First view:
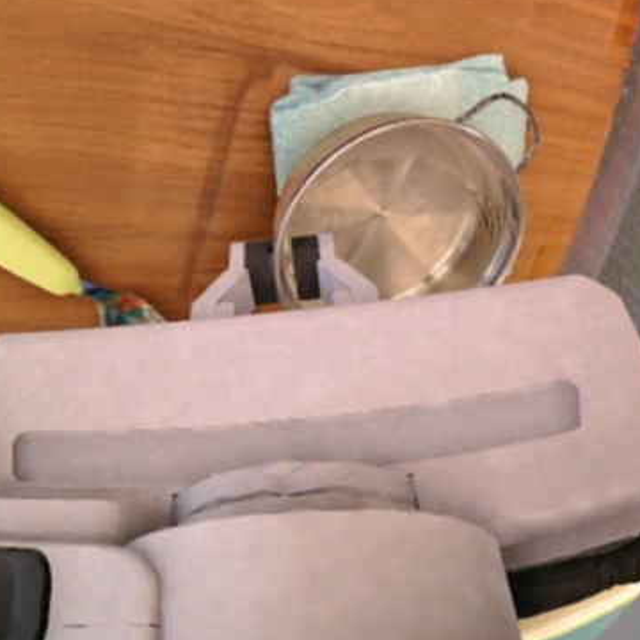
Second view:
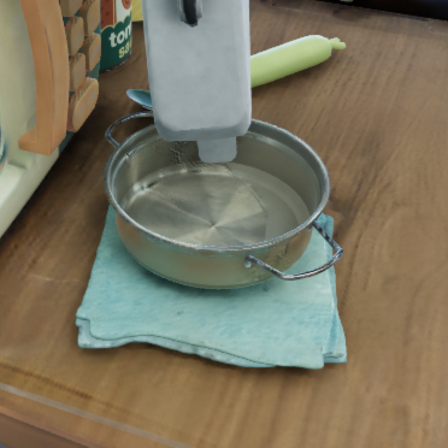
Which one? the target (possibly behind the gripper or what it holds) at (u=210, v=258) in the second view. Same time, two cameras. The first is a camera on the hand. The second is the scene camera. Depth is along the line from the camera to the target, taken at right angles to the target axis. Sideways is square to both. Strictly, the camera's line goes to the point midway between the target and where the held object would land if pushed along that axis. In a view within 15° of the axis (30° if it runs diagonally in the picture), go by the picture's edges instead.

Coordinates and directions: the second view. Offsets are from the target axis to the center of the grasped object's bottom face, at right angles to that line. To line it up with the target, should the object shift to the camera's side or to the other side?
the camera's side

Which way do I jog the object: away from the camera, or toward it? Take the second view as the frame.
toward
